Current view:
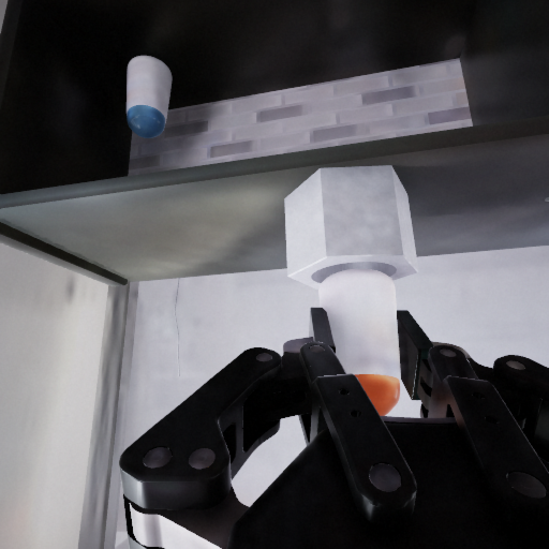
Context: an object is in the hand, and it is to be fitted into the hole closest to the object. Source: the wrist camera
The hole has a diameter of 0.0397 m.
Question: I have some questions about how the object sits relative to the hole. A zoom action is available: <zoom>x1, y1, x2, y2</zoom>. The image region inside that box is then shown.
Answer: <zoom>240, 190, 460, 410</zoom>
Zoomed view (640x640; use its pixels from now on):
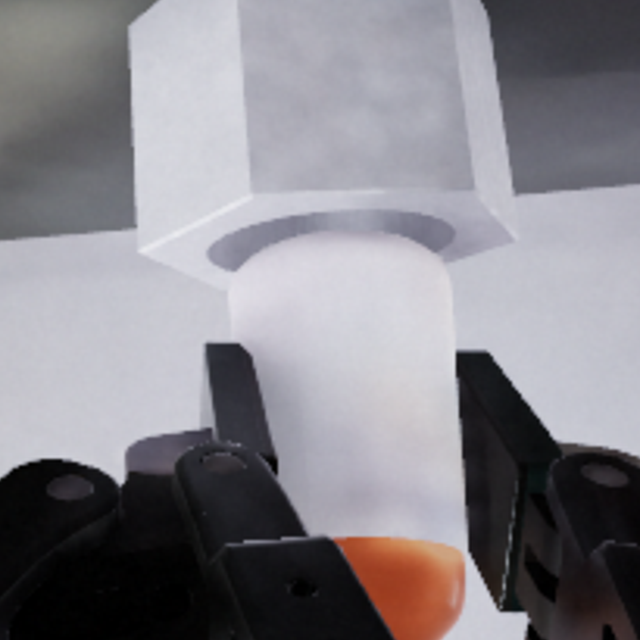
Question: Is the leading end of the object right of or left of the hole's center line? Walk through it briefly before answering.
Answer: Leading end at [335, 273], hole at [328, 247]
Gap along the axis ≈ 4.4 mm
Pushed straight in, it lands at [333, 247]
Its miss has a component of 4.9 px right
Scale that way ≈ 6.24 px/mm
Offset = 4.9 / 6.24 = 0.8 mm
Answer: Right
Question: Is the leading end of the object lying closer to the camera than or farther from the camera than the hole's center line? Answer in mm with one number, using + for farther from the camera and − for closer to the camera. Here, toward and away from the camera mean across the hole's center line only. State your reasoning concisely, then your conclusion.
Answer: Leading end at [335, 273], hole at [328, 247]
Gap along the axis ≈ 4.4 mm
Pushed straight in, it lands at [333, 247]
Its miss has a component of 0.7 px farther from the camera
Scale that way ≈ 1.63 px/mm
Offset = 0.7 / 1.63 = 0.4 mm
Answer: 0.4
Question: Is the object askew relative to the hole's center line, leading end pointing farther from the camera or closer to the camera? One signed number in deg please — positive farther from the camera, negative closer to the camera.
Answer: 12
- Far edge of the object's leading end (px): [339, 314]
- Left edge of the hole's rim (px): [207, 258]
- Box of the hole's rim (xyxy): [206, 209, 455, 278]
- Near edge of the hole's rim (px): [324, 211]
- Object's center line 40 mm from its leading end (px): [356, 520]
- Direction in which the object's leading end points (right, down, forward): [0.03, -0.89, 0.46]
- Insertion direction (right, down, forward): [-0.03, -0.96, 0.28]
